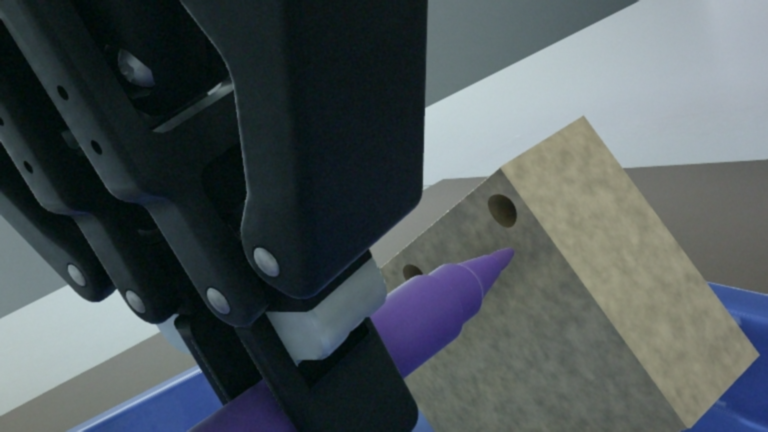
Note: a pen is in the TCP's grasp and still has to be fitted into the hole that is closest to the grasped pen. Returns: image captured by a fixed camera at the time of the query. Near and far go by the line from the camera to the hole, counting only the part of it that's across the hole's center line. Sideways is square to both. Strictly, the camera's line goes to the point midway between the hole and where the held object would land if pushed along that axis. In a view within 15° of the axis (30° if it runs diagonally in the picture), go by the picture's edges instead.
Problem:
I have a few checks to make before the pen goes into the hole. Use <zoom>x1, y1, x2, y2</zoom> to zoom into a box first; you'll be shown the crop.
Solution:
<zoom>400, 120, 620, 340</zoom>
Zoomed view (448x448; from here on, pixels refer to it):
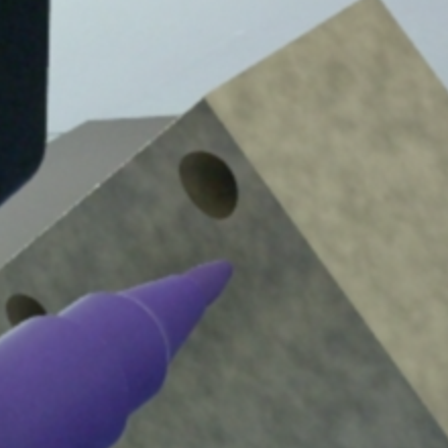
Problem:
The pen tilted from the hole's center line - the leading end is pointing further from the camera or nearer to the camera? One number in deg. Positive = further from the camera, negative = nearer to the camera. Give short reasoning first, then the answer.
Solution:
Leading end at (229, 265)
30 mm back along its center line: (57, 390)
If it were straight, that would be at (47, 393)
The difference has a component of 9.7 px nearer to the camera
At about 5.48 px/mm, that's 9.7 / 5.48 = 1.8 mm
Its rear end leans asin(1.8 / 30) = 3° that way, so its leading end points further from the camera
Answer: +3
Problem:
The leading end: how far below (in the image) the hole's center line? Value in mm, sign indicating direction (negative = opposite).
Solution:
+8.8
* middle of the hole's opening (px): (208, 184)
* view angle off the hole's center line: 49°
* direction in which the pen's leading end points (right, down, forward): [0.67, -0.40, 0.62]
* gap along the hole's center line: 5.5 mm
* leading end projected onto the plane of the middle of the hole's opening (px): (259, 244)
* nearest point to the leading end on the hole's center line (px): (178, 204)
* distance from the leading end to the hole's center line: 8.9 mm
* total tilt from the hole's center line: 3°
